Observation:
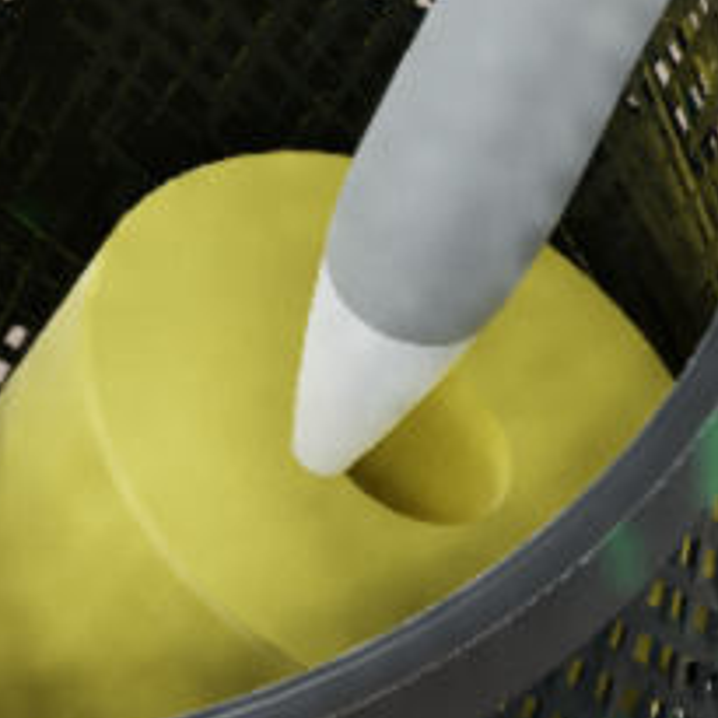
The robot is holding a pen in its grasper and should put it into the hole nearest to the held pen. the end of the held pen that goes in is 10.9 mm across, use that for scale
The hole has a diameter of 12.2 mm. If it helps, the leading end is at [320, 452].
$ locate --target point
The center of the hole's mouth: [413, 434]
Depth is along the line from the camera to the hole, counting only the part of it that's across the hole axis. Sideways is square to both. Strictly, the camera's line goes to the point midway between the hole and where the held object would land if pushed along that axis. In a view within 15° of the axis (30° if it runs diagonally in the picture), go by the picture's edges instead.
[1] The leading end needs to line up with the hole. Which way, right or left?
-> Right
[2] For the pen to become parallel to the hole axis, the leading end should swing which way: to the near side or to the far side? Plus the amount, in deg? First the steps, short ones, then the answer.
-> If it were straight, the pen would be seen about 47° from end-on
It's seen about 41° from end-on
Its back end leans 47 - 41 = 6° to the near side, so its leading end points to the far side
Answer: Near side, 6°
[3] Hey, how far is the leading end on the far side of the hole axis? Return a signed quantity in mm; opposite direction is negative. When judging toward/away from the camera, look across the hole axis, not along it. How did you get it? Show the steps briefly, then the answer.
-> Leading end at [320, 452], hole at [413, 434]
Gap along the axis ≈ 2.8 mm
Pushed straight in, it lands at [297, 482]
Its miss has a component of 108.8 px to the near side
Scale that way ≈ 12.52 px/mm
Offset = 108.8 / 12.52 = 8.7 mm
Answer: -8.7
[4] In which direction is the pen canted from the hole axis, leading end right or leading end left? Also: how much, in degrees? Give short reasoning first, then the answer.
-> Leading end at [320, 452]
30 mm back along its center line: [498, 104]
If it were straight, that would be at [579, 112]
The difference has a component of 69.2 px left
At about 19.56 px/mm, that's 69.2 / 19.56 = 3.5 mm
Its back end leans asin(3.5 / 30) = 7° that way, so its leading end points right
Answer: Right, 7°
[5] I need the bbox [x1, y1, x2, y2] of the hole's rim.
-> [314, 345, 511, 525]
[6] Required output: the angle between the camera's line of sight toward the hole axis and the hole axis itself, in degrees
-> 47°
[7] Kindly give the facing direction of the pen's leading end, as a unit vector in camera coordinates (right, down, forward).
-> [-0.32, 0.64, 0.70]
